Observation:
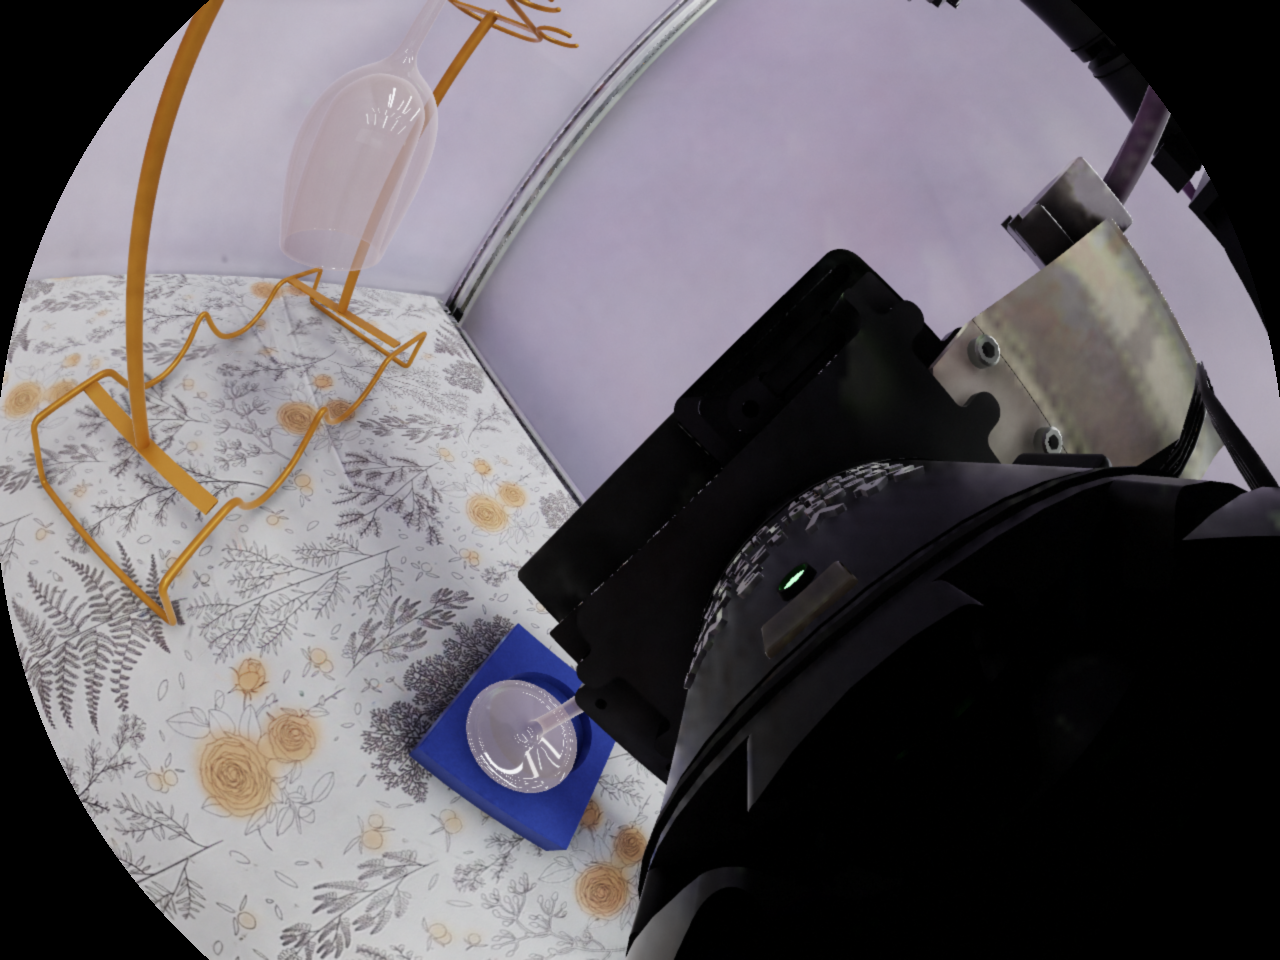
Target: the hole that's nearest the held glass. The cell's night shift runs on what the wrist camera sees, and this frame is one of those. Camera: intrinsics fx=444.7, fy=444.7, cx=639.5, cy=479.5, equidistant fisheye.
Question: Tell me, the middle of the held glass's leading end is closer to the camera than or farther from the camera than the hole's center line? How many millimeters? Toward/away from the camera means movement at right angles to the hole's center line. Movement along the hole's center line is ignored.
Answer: 20.4 mm closer
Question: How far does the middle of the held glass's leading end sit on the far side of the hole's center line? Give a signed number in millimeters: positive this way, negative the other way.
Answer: -20.4
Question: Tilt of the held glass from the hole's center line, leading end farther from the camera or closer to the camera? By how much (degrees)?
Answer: 0°
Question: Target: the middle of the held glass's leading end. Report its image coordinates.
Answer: (523, 735)
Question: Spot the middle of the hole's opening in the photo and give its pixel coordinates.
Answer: (543, 723)
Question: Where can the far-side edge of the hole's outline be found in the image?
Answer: (581, 702)
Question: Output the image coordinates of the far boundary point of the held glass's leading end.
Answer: (564, 713)
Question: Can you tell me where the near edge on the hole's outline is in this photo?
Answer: (498, 746)
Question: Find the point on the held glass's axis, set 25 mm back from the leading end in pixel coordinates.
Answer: (542, 724)
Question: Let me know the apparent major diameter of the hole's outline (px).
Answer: 113
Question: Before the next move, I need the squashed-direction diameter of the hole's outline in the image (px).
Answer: 93
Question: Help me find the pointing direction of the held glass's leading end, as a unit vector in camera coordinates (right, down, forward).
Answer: [-0.61, 0.64, 0.46]
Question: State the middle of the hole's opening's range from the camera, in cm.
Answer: 28.7 cm
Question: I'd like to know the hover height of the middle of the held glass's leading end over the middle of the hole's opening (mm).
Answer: 6.1
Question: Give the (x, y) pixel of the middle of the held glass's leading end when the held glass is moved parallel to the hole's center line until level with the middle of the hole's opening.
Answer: (518, 737)
